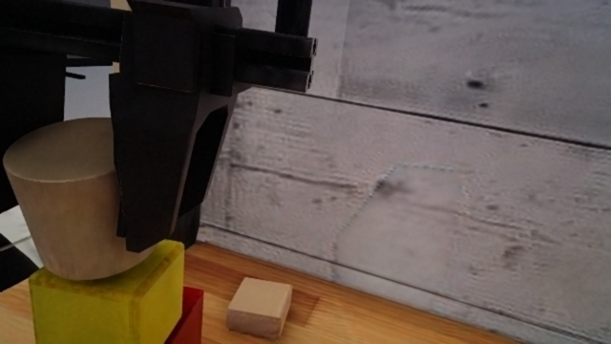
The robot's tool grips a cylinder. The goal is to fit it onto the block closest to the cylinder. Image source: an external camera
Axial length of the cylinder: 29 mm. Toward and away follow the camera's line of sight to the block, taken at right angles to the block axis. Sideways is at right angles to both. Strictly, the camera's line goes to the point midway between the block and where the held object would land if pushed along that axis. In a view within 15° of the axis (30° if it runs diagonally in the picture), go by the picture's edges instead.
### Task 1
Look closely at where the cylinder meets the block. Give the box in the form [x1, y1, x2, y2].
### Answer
[0, 44, 300, 344]
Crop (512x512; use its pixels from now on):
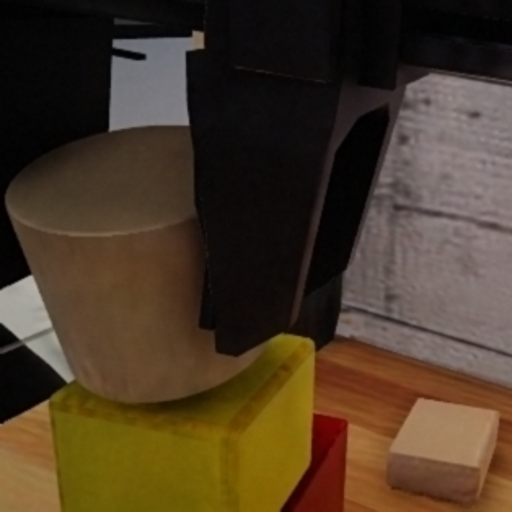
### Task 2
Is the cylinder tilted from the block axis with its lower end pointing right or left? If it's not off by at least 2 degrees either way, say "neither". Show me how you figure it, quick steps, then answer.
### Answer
Lower end at (178,331)
20 mm back along its center line: (152,226)
If it were straight, that would be at (171,211)
The difference has a component of 19.6 px left
At about 7.99 px/mm, that's 19.6 / 7.99 = 2.5 mm
Its tail end leans asin(2.5 / 20) = 7° that way, so its lower end points right
Answer: right
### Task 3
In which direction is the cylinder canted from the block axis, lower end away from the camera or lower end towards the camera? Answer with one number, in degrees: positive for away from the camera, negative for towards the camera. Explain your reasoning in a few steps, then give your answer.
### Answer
If it were straight, the cylinder would be seen about 61° from end-on
It's seen about 49° from end-on
Its tail end leans 61 - 49 = 12° towards the camera, so its lower end points away from the camera
Answer: 12
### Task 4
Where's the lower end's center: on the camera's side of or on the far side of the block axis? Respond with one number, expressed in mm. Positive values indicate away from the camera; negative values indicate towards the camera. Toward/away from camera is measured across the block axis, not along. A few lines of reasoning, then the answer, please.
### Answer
Lower end at (178,331), block at (195,361)
Gap along the axis ≈ 6.9 mm
Pushed straight on, it lands at (180,369)
Its miss has a component of 6.3 px towards the camera
Scale that way ≈ 3.32 px/mm
Offset = 6.3 / 3.32 = 1.9 mm
Answer: -1.9
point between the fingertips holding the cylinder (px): (149,291)
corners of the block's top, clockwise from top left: (41,396), (167,307), (315,332), (230,432)
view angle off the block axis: 58 degrees
